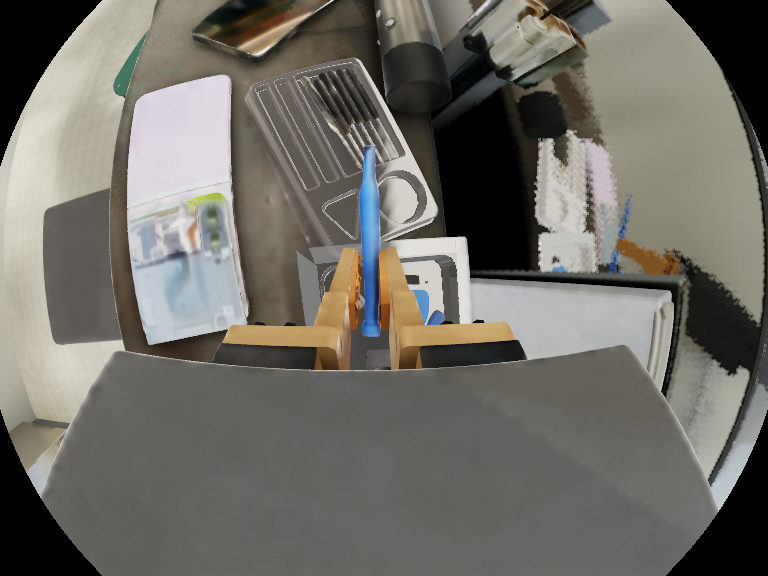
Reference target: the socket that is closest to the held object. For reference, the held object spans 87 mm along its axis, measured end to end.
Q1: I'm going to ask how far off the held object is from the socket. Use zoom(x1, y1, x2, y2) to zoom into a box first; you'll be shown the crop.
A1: zoom(300, 290, 440, 430)
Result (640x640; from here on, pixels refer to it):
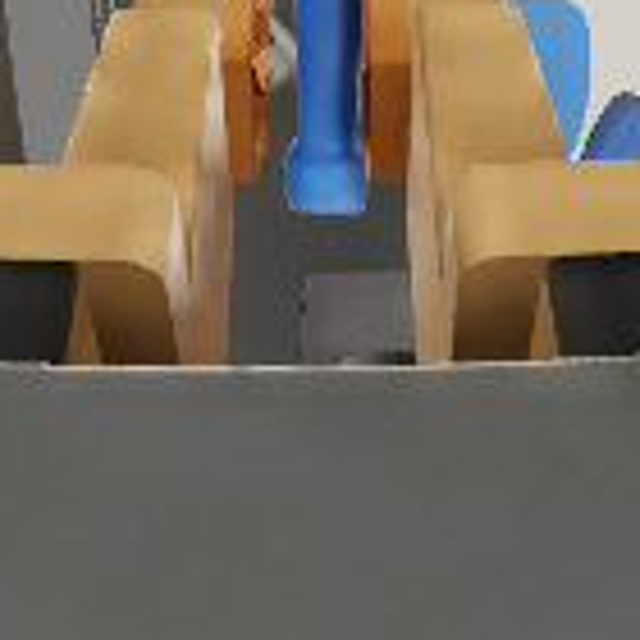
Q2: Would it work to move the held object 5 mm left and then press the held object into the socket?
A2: No. That move goes the wrong way. Tilt the held object's rear end 9.1° away from the camera, pivoting on its leading end. Shift the held object 5 mm right. Then push it straight in.
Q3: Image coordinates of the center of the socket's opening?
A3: (380, 365)
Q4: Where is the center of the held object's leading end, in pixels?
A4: (327, 213)
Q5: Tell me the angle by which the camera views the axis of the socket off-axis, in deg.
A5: 54.3°
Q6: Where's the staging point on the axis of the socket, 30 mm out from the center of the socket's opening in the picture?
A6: (372, 129)
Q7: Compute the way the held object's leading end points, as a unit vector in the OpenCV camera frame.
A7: [0.00, 0.88, 0.47]
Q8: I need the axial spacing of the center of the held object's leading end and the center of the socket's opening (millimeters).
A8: 20 mm
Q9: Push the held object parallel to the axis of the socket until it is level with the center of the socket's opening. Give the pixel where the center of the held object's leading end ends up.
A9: (336, 368)
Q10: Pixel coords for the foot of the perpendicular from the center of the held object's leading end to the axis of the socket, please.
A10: (375, 210)
